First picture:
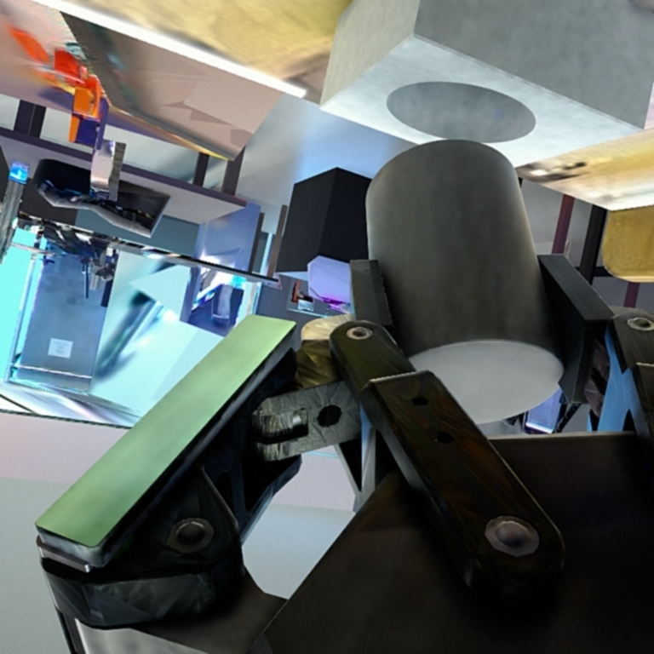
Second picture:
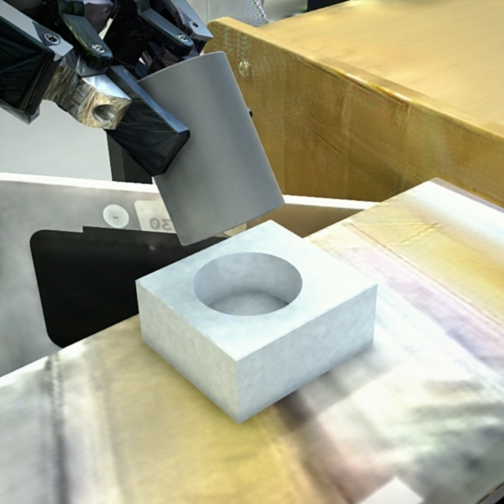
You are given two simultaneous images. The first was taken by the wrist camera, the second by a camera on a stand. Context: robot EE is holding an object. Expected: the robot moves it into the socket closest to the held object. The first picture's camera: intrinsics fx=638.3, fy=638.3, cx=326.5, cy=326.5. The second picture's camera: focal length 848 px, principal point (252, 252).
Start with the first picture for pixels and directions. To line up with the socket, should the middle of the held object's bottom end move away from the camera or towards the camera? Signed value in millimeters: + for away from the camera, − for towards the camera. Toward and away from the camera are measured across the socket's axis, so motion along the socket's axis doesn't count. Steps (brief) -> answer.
The first picture: leading end at (440, 197), socket at (459, 115)
The second picture: leading end at (233, 224), socket at (247, 282)
Let g be the gap along the axis, d the offset away from the first picture's camera, and s the offset to the right in the first picture
s ≈ -0.3 mm
In the first picture it looks 22.6 mm out along the axis: 0.93 g + 0.36 d = 22.6
In the second picture it looks -4.7 mm across the axis (right is positive): 0.92 d + 0.4 s = -4.7
Solving: g = 26.2 mm, d = -5.0 mm
Final answer: +5.0
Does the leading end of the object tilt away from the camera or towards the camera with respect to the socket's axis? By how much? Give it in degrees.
31° away
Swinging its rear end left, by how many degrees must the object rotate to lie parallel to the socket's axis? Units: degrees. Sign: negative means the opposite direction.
+15
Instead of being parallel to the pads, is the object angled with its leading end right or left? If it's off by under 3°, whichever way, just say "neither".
neither
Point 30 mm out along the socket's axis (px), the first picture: (438, 214)
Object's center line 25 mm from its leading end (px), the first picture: (450, 266)
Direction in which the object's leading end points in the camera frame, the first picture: [-0.01, -0.84, 0.54]
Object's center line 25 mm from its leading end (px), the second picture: (208, 163)
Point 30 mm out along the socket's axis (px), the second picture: (245, 217)
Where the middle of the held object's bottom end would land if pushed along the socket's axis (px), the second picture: (235, 280)
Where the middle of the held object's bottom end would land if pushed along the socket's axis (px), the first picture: (459, 108)
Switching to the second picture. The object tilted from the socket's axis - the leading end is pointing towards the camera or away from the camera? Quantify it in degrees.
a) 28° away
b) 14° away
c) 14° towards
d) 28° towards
d
